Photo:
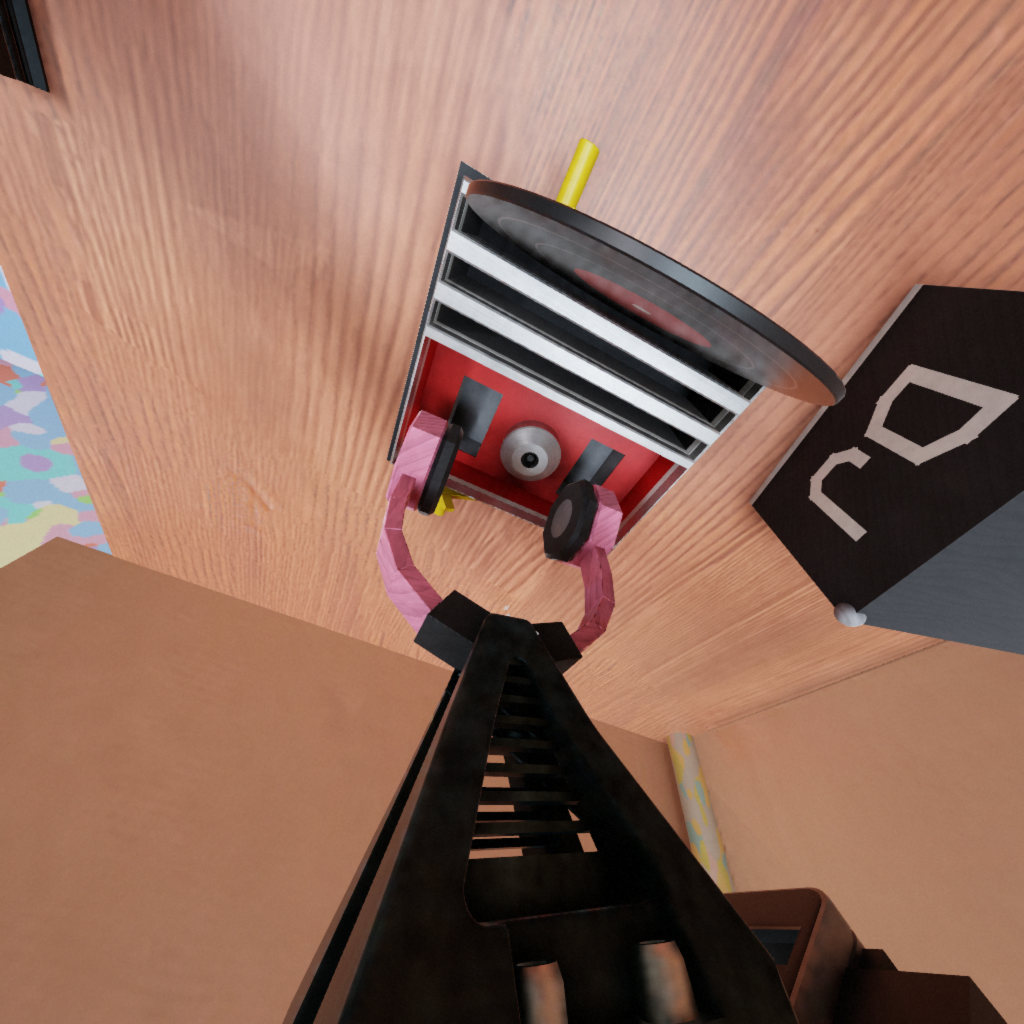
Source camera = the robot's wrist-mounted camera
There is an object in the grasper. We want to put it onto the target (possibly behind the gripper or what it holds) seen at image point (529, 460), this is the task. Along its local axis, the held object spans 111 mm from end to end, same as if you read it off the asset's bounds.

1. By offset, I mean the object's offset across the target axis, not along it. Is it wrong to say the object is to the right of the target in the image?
Yes
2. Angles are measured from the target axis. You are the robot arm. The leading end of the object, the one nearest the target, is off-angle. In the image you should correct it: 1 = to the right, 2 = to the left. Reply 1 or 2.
1
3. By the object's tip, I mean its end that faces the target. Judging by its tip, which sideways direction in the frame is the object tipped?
Left
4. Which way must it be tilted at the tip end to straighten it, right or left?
right
